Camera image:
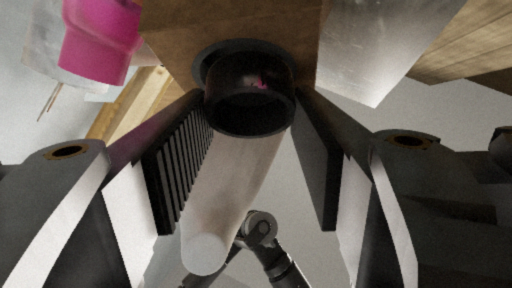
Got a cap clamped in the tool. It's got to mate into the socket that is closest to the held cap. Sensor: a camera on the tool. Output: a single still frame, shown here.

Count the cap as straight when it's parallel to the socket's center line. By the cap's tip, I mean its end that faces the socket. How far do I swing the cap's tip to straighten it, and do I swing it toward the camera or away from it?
6°, toward the camera
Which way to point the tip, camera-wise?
Toward the camera.
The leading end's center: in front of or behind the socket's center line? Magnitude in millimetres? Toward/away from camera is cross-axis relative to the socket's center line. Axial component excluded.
2 mm in front
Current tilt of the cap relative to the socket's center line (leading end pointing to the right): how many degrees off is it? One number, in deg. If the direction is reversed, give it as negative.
0
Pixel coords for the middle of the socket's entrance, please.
(244, 76)
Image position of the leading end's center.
(249, 81)
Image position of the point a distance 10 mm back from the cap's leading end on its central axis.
(250, 101)
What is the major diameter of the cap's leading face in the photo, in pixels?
86
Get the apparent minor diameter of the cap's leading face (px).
57
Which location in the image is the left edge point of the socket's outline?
(199, 76)
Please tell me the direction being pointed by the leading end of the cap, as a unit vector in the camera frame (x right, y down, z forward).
[-0.02, -0.89, 0.45]
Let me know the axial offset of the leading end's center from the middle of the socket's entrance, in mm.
4
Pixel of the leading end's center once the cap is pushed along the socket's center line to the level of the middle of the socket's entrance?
(249, 73)
